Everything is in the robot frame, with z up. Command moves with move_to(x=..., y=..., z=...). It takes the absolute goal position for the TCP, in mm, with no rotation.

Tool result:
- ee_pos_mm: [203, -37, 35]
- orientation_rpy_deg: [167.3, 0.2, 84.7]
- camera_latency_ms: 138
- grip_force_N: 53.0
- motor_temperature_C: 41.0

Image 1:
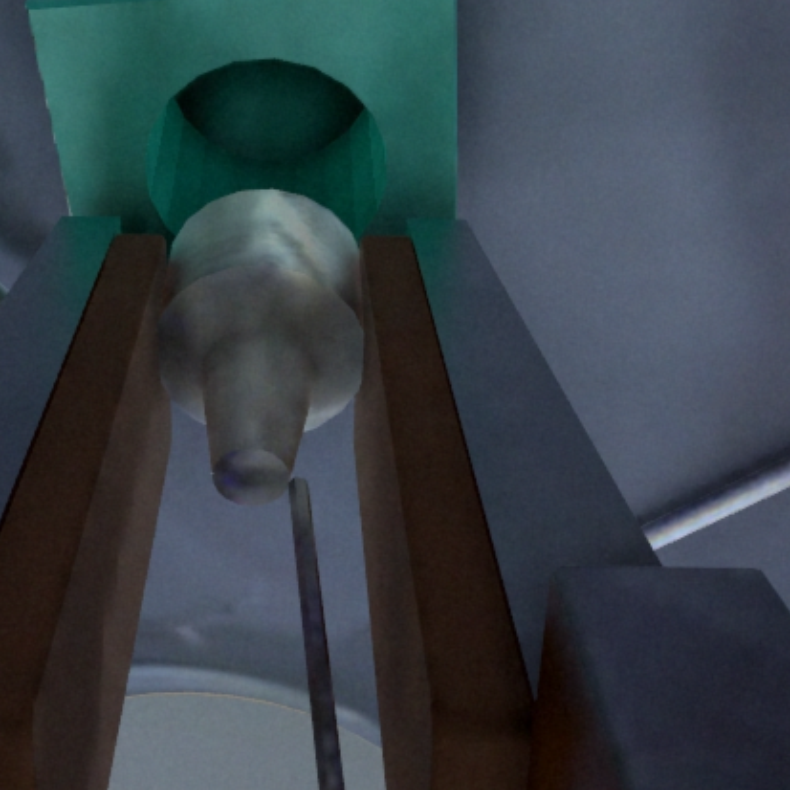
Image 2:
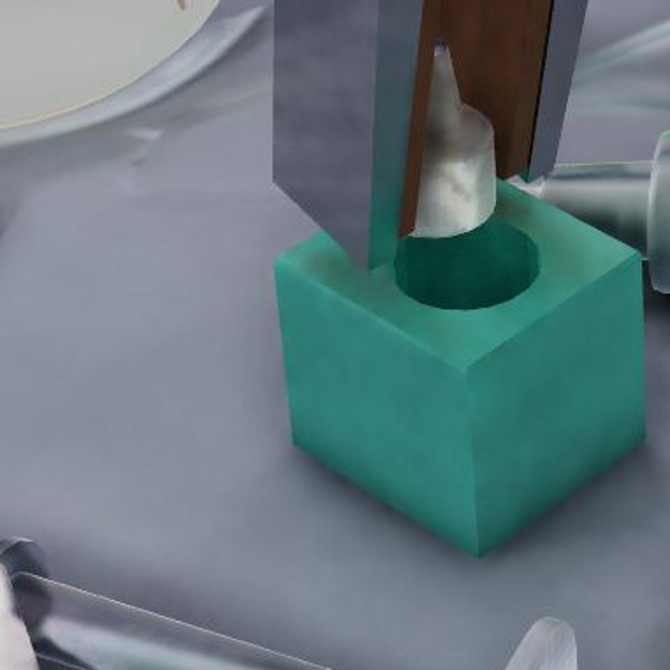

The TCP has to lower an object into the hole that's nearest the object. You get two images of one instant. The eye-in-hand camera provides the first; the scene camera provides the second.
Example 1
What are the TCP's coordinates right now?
[203, -37, 35]

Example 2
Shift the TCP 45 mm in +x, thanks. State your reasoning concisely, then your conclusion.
Now at [203, -37, 35]
Move by [45, 0, 0]
x: 203 + 45 = 248
y: -37 + 0 = -37
z: 35 + 0 = 35
Answer: move_to(x=248, y=-37, z=35)

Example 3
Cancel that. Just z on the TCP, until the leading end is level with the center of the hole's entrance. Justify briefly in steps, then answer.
Now at [203, -37, 35]
Move by [0, 0, -6]
x: 203 + 0 = 203
y: -37 + 0 = -37
z: 35 - 6 = 29
Answer: move_to(x=203, y=-37, z=29)
